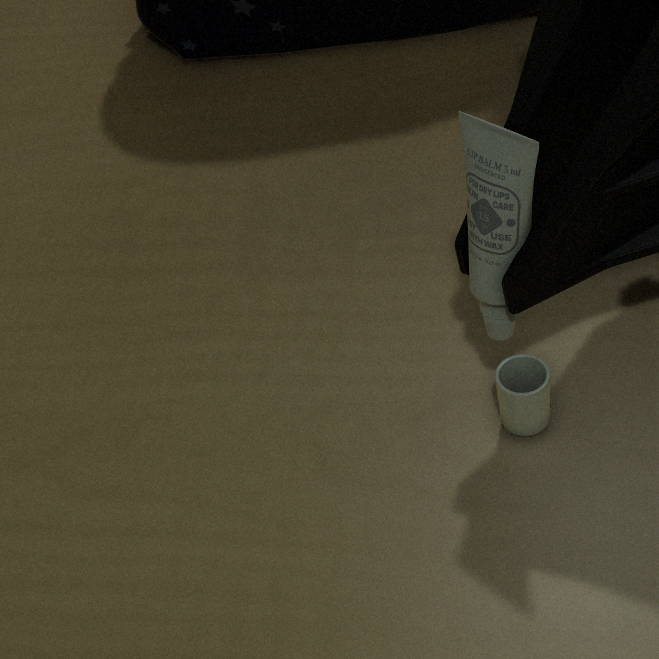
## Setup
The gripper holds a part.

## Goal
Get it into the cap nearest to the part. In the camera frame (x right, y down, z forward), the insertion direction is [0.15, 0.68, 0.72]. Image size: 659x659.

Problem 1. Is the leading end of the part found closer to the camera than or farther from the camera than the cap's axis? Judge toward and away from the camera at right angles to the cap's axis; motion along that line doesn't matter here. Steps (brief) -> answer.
Lower end at [500, 334], cap at [522, 374]
Gap along the axis ≈ 14.7 mm
Pushed straight in, it lands at [503, 370]
Its miss has a component of 5.9 px farther from the camera
Scale that way ≈ 2.75 px/mm
Offset = 5.9 / 2.75 = 2.1 mm
Final answer: farther
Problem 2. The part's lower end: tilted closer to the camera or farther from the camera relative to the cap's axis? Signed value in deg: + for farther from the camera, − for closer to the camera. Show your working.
If it were straight, the part would be seen about 43° from end-on
It's seen about 51° from end-on
Its back end leans 51 - 43 = 8° farther from the camera, so its lower end points closer to the camera
Final answer: -8
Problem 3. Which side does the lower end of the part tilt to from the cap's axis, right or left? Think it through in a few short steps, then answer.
Lower end at [500, 334]
50 mm back along its center line: [498, 175]
If it were straight, that would be at [487, 194]
The difference has a component of 13.1 px right
At about 4.14 px/mm, that's 13.1 / 4.14 = 3.2 mm
Its back end leans asin(3.2 / 50) = 4° that way, so its lower end points left
Final answer: left
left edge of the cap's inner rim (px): [498, 376]
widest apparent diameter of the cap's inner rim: 47 px
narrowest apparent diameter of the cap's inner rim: 35 px
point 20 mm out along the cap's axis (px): [518, 324]
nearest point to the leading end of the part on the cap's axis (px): [519, 338]
